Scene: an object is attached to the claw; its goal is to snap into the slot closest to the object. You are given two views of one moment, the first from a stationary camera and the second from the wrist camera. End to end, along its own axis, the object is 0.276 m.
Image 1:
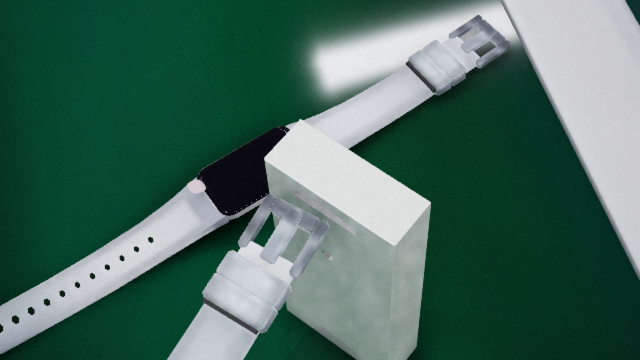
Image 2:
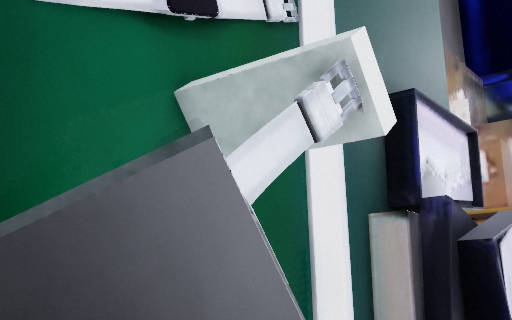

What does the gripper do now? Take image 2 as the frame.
Swing the object's back end 9 deg right and 9 deg up in the image, pivoting on its leading end. Shift the object 1.3 mm left and 5.9 mm down in the image. Then push it straight in.
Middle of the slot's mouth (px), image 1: (324, 211)
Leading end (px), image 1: (300, 207)
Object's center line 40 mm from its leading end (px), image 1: (220, 327)
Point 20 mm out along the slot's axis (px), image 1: (280, 262)
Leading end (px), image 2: (353, 79)
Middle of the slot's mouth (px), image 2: (353, 88)
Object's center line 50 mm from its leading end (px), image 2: (284, 138)
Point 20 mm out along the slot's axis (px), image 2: (335, 105)
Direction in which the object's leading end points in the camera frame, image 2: [0.61, -0.52, 0.60]
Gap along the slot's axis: 4.6 mm
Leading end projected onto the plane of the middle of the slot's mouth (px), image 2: (357, 76)
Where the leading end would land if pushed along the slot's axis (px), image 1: (311, 196)
